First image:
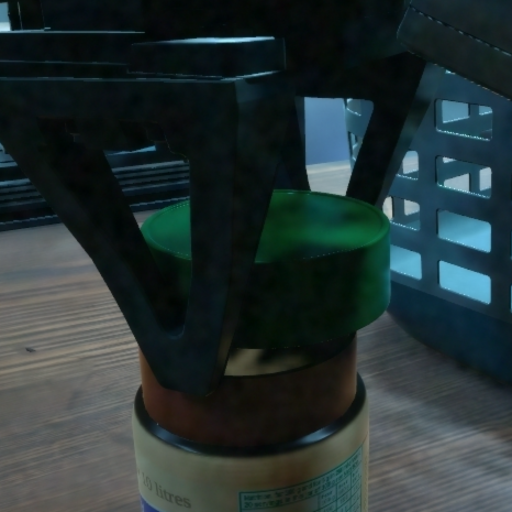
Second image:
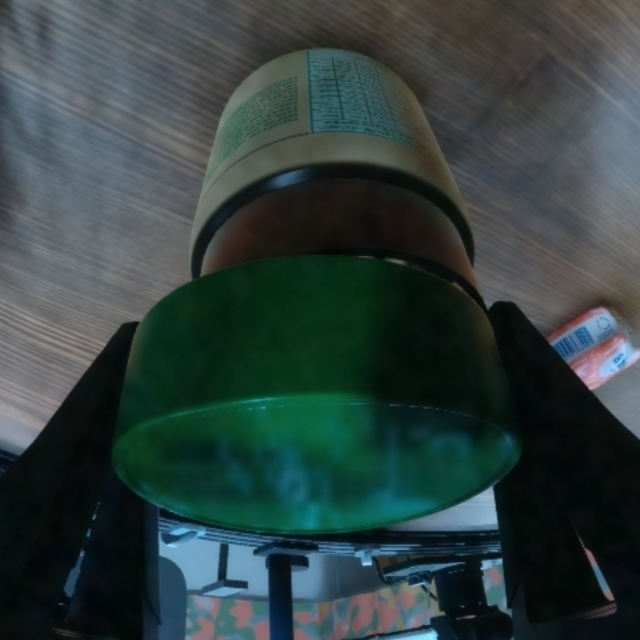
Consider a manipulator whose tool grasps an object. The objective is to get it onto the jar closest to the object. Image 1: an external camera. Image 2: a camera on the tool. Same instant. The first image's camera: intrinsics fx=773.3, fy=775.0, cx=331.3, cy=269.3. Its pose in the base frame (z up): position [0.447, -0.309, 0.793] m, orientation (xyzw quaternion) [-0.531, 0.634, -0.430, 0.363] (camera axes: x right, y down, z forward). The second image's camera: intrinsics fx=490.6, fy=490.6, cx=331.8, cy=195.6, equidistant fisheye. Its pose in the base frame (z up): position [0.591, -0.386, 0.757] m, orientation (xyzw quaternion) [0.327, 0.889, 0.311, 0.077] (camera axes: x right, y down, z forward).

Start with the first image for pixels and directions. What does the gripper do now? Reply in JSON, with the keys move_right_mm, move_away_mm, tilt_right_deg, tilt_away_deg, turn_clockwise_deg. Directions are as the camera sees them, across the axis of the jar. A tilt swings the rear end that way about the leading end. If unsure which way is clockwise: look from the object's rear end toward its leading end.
{"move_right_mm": -5.8, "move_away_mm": -2.7, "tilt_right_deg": 0, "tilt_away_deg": -1, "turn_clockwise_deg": 0}
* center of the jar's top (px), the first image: (248, 324)
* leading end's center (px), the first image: (269, 295)
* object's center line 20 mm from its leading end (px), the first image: (266, 224)
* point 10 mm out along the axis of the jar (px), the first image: (247, 290)
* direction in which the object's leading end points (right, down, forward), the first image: [0.01, 0.93, 0.36]
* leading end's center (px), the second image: (314, 382)
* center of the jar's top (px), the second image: (341, 357)
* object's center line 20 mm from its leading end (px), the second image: (319, 485)
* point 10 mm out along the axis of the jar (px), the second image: (345, 401)
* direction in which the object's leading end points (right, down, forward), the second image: [-0.06, -0.61, 0.79]
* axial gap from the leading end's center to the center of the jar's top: 7.4 mm
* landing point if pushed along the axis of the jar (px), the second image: (312, 349)
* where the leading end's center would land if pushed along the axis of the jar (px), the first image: (270, 319)
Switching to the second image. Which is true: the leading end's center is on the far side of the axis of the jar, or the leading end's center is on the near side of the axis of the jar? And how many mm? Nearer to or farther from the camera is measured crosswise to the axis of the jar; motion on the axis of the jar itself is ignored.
near side, 3.4 mm
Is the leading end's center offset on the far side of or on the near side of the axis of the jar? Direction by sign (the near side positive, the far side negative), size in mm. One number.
3.4
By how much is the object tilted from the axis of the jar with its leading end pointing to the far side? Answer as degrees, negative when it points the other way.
0
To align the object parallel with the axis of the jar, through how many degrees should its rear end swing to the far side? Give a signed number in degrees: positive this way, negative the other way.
0
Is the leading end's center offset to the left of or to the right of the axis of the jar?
left
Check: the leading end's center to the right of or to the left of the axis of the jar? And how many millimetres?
left, 5.4 mm
